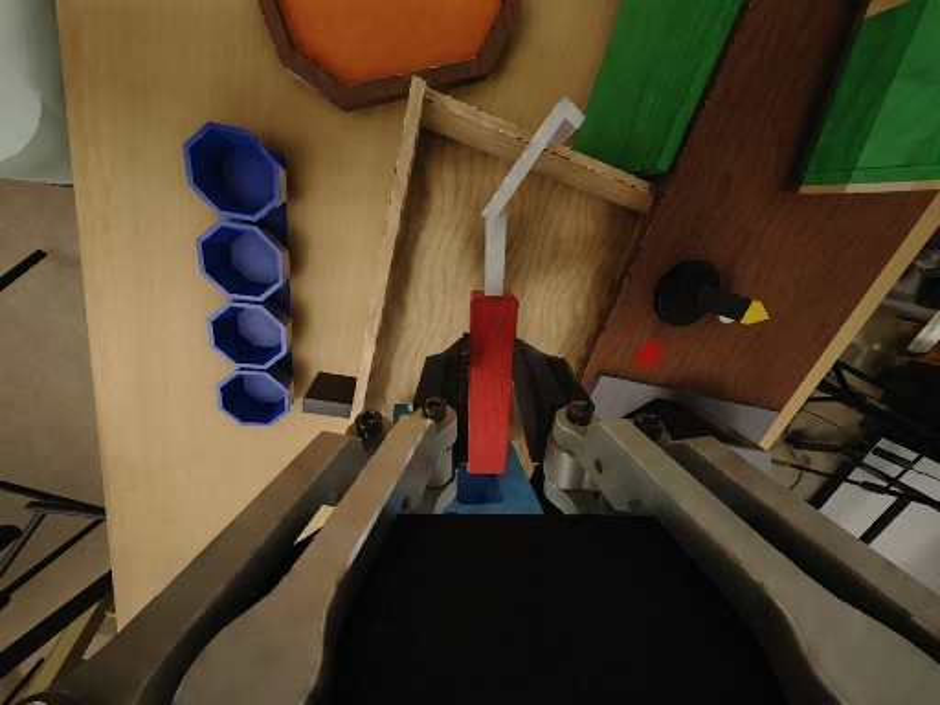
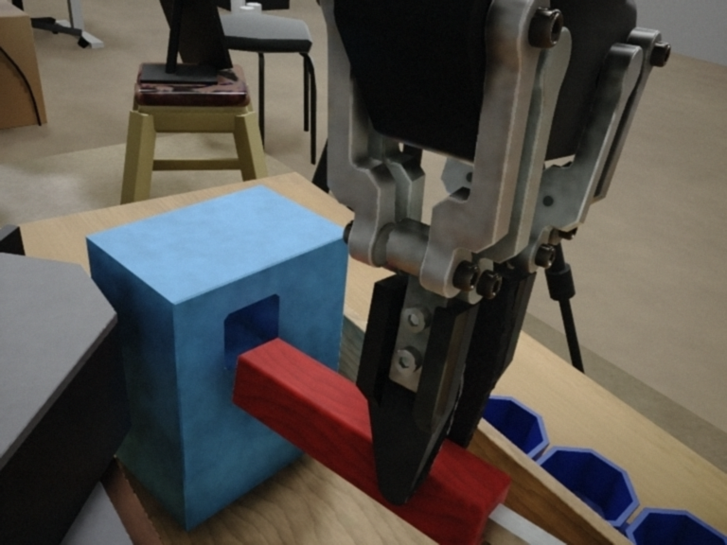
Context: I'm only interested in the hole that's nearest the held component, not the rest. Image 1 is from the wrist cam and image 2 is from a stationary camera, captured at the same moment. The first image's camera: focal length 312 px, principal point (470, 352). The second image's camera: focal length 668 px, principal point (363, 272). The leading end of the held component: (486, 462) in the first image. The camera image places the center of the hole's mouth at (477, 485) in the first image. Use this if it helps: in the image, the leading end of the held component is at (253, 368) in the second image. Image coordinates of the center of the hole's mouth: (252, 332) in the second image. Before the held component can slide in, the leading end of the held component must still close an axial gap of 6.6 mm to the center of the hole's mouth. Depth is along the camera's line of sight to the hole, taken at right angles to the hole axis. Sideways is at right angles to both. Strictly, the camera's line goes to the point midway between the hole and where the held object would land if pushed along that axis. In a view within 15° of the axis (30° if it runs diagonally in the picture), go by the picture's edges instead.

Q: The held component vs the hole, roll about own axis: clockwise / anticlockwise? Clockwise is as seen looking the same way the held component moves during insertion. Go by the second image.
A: Clockwise
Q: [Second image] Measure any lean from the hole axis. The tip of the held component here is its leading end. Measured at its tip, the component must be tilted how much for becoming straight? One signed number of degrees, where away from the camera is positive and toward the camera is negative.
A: +4.6°
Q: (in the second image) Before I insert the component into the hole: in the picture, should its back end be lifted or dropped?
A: Dropped
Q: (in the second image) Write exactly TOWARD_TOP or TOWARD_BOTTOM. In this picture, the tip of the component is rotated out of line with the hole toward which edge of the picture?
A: TOWARD_BOTTOM
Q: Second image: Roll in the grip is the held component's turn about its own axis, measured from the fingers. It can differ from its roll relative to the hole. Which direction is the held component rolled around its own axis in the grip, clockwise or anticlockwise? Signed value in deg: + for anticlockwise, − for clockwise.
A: +1.5
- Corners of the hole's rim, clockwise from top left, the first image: (452, 469), (493, 468), (505, 503), (457, 505)
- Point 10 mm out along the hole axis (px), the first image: (480, 468)
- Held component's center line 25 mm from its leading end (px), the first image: (487, 418)
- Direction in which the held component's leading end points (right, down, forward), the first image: [-0.01, 0.93, 0.37]
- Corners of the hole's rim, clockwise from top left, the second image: (223, 316), (279, 291), (277, 346), (224, 373)
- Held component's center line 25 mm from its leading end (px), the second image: (315, 408)
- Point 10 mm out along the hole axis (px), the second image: (273, 347)
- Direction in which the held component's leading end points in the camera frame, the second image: [-0.79, -0.39, 0.47]
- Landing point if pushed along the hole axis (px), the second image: (239, 358)
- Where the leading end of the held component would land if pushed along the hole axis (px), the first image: (484, 473)
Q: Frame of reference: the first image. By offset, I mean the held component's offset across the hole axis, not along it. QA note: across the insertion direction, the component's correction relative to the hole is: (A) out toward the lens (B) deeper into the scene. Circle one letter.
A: A
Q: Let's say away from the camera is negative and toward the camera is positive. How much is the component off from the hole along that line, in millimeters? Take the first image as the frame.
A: -8.8 mm
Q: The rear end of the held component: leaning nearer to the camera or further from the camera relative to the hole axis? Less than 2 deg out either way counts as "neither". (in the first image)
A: neither
